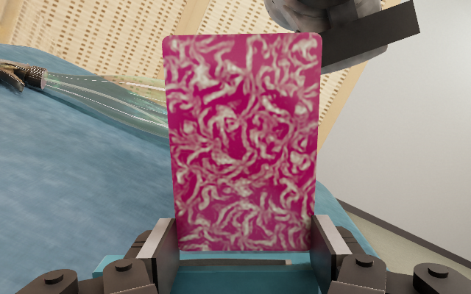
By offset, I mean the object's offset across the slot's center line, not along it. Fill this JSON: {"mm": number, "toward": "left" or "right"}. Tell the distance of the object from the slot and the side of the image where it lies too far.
{"mm": 13.3, "toward": "right"}
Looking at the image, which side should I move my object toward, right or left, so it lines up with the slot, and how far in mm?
Left, 13.3 mm
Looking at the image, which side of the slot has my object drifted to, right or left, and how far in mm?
Right, 13.3 mm
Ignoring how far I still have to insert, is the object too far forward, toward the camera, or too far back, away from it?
It's too far forward.
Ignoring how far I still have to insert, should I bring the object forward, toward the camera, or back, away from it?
I should bring it back.
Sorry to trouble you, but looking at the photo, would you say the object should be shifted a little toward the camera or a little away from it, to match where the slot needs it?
away
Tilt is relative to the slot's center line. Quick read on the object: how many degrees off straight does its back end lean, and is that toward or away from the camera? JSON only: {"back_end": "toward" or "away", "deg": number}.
{"back_end": "toward", "deg": 5}
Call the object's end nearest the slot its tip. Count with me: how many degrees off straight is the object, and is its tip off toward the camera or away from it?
5 degrees, away from the camera.
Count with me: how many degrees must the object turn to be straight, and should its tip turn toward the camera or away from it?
5 degrees, toward the camera.
